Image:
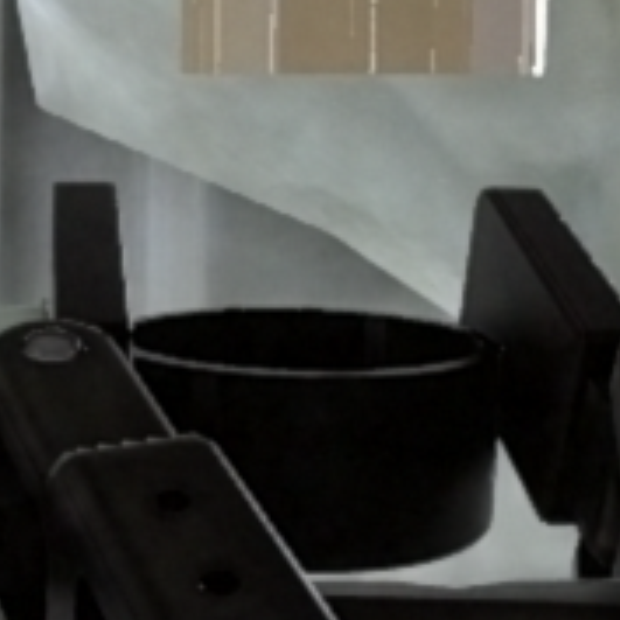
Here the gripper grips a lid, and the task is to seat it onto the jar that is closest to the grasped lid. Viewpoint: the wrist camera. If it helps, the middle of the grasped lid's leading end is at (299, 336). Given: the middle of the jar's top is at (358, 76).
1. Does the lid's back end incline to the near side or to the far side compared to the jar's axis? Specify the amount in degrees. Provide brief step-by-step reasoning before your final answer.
Leading end at (299, 336)
20 mm back along its center line: (293, 510)
If it were straight, that would be at (293, 510)
The difference has a component of 0.3 px to the near side
At about 2.58 px/mm, that's 0.3 / 2.58 = 0.1 mm
Its back end leans asin(0.1 / 20) = 0° that way
So: 0 degrees

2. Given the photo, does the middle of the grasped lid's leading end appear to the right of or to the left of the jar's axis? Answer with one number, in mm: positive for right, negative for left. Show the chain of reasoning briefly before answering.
Leading end at (299, 336), jar at (358, 76)
Gap along the axis ≈ 28.2 mm
Pushed straight on, it lands at (307, 76)
Its miss has a component of 50.9 px left
Scale that way ≈ 9.45 px/mm
Offset = 50.9 / 9.45 = 5.4 mm
So: -5.4

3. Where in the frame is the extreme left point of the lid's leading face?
(102, 330)

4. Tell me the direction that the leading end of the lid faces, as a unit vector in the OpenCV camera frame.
[0.01, -0.98, -0.19]

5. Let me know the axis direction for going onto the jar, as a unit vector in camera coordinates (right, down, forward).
[0.01, -0.98, -0.20]
